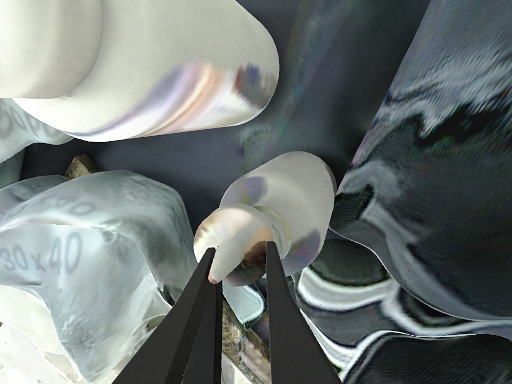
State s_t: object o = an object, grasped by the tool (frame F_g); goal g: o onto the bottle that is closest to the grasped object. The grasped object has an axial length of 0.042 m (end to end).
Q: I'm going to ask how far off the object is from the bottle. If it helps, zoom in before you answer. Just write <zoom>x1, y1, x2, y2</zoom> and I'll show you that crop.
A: <zoom>150, 150, 330, 330</zoom>
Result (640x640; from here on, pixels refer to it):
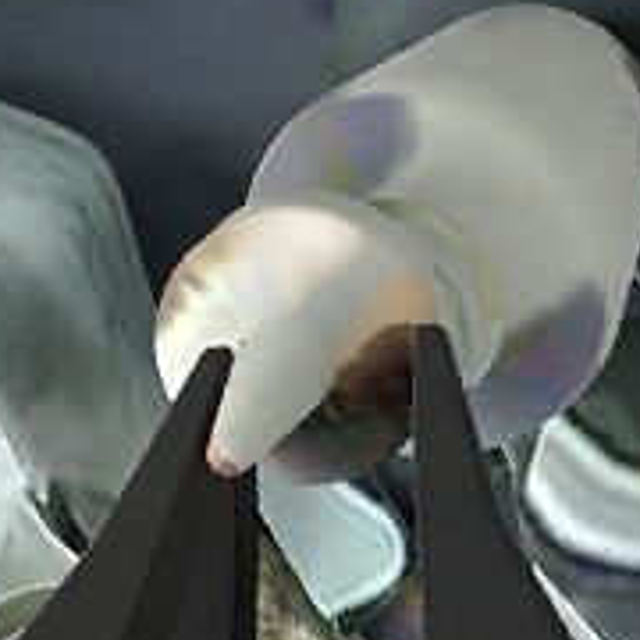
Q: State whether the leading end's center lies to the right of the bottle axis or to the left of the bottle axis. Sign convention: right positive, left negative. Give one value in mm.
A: -6.2
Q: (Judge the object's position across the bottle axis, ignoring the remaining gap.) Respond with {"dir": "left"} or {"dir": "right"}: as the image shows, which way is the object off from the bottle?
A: {"dir": "left"}
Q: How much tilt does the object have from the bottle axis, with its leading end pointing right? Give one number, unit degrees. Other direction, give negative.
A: -7
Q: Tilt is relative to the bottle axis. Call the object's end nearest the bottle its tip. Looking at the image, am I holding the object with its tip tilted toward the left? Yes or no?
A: Yes
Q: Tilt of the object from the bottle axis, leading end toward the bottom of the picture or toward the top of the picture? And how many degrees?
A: down, 2 degrees
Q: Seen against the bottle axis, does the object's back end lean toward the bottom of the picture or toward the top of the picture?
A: up
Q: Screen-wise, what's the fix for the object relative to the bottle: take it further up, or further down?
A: Take it further down on the screen.
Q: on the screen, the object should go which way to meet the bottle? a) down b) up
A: a
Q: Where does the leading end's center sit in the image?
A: (315, 317)
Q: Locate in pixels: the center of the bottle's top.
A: (370, 336)
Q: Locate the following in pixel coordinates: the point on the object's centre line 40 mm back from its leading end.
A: (230, 452)
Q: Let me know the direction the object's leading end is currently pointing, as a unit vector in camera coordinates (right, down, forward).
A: [0.17, -0.21, 0.96]
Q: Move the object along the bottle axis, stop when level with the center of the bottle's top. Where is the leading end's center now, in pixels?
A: (329, 302)
